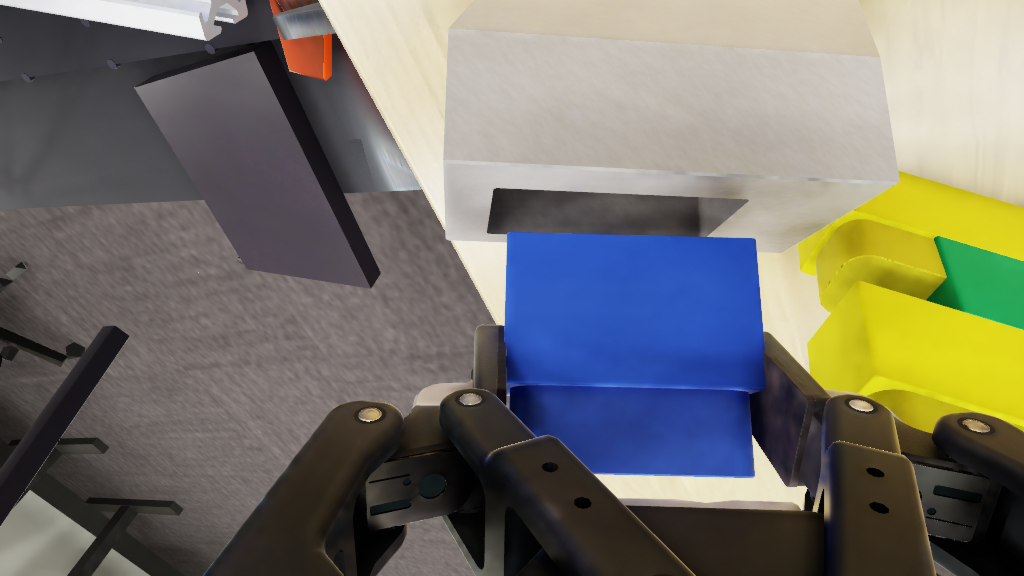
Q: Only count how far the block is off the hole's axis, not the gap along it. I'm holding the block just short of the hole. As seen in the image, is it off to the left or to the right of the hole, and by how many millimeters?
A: To the right, 3 mm
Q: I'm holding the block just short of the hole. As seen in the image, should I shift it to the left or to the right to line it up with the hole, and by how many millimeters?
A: To the left, 3 mm
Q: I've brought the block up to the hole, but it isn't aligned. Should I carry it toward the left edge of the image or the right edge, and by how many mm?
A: The left edge, 3 mm
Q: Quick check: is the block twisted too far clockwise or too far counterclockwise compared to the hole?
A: counterclockwise
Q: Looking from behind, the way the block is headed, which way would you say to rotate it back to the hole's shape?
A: Clockwise.
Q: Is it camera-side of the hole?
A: No.
